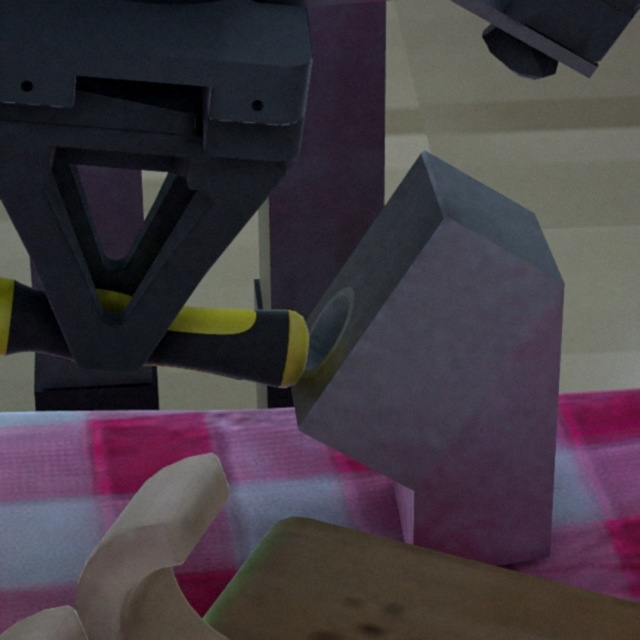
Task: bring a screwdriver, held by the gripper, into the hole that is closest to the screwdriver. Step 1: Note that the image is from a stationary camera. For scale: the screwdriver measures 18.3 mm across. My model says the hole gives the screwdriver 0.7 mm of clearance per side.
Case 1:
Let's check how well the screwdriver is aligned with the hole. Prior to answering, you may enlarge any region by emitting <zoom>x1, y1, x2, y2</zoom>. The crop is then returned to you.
<zoom>100, 240, 370, 510</zoom>
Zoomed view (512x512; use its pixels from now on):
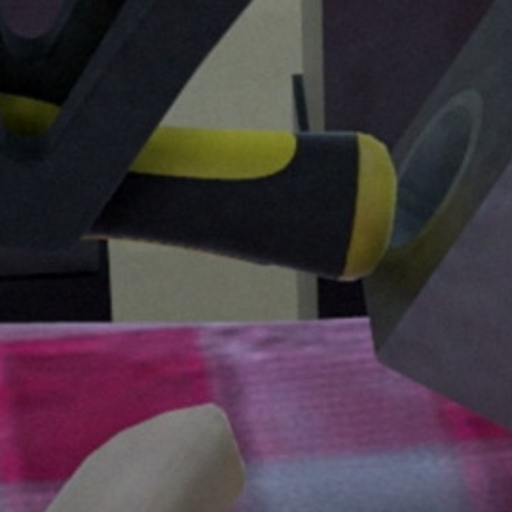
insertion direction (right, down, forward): [0.84, 0.45, 0.30]
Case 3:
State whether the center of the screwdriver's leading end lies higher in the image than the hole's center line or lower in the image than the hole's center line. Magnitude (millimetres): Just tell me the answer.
lower, 6.3 mm
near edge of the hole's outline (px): (451, 186)
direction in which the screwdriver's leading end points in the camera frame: [0.98, 0.11, 0.15]
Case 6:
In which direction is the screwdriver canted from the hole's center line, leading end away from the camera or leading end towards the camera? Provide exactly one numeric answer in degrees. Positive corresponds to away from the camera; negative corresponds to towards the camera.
-9
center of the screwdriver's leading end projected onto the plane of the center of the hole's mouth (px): (406, 220)
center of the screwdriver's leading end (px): (388, 211)
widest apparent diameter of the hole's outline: 159 px
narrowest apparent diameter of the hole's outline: 49 px
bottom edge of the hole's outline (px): (391, 245)
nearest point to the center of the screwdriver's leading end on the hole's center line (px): (411, 165)
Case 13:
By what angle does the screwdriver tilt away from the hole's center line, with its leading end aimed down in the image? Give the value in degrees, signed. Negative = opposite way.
-21
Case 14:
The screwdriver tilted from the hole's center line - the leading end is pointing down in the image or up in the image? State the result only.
up
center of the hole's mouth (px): (429, 175)
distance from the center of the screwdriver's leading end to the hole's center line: 6.3 mm
